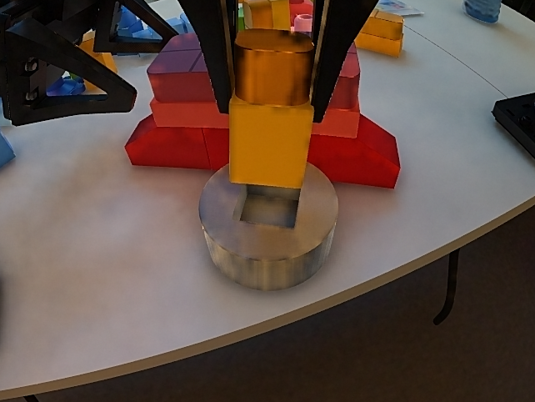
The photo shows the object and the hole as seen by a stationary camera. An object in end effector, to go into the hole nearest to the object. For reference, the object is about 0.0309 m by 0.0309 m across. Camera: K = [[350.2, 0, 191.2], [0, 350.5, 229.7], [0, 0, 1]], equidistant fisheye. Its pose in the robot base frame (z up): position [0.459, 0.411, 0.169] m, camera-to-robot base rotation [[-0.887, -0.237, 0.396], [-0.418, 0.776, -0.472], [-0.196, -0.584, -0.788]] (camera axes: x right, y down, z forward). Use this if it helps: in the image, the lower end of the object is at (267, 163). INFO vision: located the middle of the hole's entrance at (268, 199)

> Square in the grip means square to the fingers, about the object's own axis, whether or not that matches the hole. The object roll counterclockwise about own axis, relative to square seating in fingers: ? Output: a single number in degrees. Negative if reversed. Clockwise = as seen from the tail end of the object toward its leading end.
2
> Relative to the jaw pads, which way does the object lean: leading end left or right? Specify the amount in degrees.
0°
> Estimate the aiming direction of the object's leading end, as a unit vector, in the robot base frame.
[0.07, 0.14, -0.99]
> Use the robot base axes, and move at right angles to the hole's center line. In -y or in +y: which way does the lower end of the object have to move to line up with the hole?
-y
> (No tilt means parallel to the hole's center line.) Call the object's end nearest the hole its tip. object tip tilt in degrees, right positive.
-6
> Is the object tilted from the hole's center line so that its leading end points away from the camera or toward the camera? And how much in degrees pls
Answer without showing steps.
6° toward
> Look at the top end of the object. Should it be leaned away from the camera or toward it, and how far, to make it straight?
Toward the camera, 6 degrees
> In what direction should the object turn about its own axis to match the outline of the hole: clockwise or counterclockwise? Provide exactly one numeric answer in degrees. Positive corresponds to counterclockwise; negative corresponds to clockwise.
-8
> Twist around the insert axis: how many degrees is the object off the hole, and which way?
8°, counterclockwise
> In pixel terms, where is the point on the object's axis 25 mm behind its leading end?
(270, 115)
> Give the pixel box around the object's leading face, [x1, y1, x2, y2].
[229, 142, 301, 189]
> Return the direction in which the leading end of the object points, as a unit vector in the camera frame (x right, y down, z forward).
[0.07, 0.67, 0.74]
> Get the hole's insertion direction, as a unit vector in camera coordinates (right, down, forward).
[0.20, 0.58, 0.79]
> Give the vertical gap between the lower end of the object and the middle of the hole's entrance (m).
0.0276
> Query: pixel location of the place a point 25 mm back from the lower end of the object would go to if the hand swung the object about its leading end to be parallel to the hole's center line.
(264, 119)
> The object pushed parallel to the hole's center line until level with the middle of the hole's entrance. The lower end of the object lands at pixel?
(268, 203)
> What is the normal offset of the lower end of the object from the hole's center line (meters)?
0.0024
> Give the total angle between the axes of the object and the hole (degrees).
9
